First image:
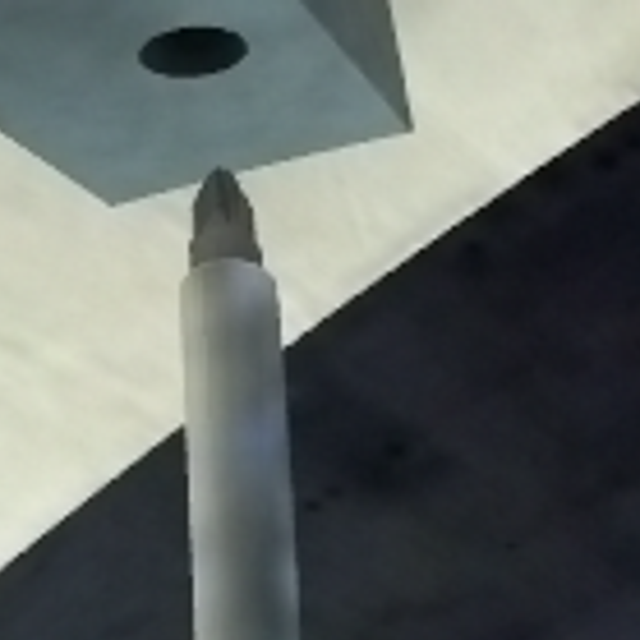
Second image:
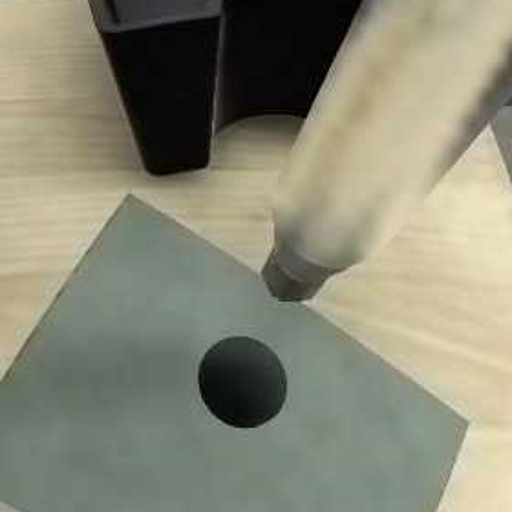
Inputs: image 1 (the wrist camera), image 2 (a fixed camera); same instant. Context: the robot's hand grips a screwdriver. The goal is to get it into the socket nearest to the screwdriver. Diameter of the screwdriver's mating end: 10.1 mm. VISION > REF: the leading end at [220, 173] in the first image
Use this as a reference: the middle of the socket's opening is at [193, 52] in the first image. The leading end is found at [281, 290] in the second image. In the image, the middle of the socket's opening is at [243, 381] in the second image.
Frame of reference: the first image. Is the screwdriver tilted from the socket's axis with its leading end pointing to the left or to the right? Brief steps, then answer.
Leading end at [220, 173]
30 mm back along its center line: [236, 416]
If it were straight, that would be at [254, 430]
The difference has a component of 16.1 px to the left
At about 10.0 px/mm, that's 16.1 / 10.0 = 1.6 mm
Its back end leans asin(1.6 / 30) = 3° that way, so its leading end points to the right
Answer: right
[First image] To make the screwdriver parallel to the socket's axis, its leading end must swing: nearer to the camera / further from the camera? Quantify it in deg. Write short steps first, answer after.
Leading end at [220, 173]
30 mm back along its center line: [236, 416]
If it were straight, that would be at [254, 430]
The difference has a component of 12.1 px nearer to the camera
At about 2.92 px/mm, that's 12.1 / 2.92 = 4.1 mm
Its back end leans asin(4.1 / 30) = 8° that way, so its leading end points further from the camera
Answer: nearer, 8 degrees
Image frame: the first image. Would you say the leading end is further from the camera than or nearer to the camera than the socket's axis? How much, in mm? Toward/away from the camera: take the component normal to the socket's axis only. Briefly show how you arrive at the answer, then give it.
The first image: leading end at [220, 173], socket at [193, 52]
The second image: leading end at [281, 290], socket at [243, 381]
Let g be the gap along the axis, d the offset away from the first image's camera, and s the offset to the right in the first image
s ≈ 0.9 mm
In the first image it looks 13.7 mm out along the axis: 0.87 g + 0.5 d = 13.7
In the second image it looks -5.6 mm across the axis (down is positive): 0.99 d - 0.11 s = -5.6
Solving: g = 18.9 mm, d = -5.6 mm
Answer: nearer, 5.6 mm
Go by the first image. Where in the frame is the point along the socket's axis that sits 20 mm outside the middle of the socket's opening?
[215, 203]
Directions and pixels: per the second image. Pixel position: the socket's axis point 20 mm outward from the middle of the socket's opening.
[314, 336]
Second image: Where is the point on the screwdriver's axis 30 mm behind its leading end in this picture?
[407, 94]
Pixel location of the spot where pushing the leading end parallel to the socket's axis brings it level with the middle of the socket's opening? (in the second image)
[221, 343]
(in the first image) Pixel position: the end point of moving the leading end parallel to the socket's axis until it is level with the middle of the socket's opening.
[198, 28]
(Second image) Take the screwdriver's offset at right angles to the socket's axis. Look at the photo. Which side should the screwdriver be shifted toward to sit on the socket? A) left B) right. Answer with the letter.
B
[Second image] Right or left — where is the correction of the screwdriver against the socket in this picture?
Right
